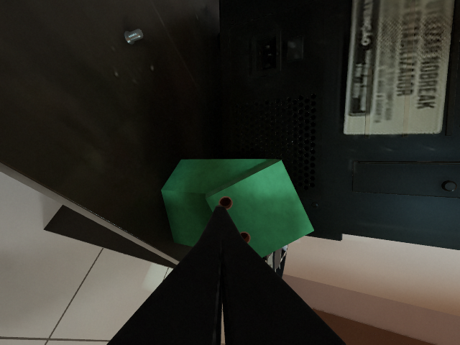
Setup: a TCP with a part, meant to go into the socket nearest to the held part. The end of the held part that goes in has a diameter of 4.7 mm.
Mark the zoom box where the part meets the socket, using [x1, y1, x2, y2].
[200, 160, 300, 260]
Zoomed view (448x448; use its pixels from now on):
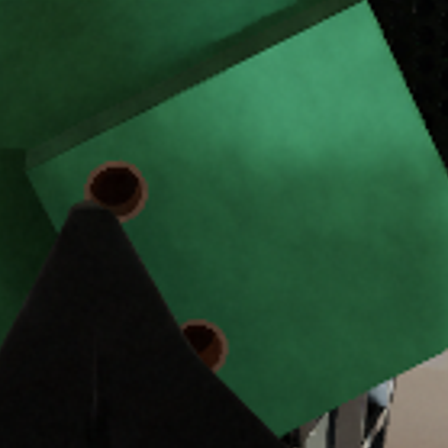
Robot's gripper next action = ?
Tilt the part's back end 18° up in the image, pivoting on its leading end. Move the part 3.8 mm right and 2.1 mm up in the image. Then slide it straight in.
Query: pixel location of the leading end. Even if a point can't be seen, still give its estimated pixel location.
(86,214)
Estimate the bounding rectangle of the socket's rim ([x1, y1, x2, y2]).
[90, 166, 141, 217]
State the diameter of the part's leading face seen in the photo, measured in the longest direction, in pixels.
39 px
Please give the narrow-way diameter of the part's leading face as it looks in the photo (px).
33 px
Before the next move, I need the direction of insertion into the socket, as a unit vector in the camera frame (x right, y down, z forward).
[-0.08, -0.10, 0.99]
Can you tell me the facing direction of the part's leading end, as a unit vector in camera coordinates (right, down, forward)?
[-0.05, -0.40, 0.91]
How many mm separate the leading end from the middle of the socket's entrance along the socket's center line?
Hard to tell from nearly end-on: about 0 to 12 mm. A side view would settle it.
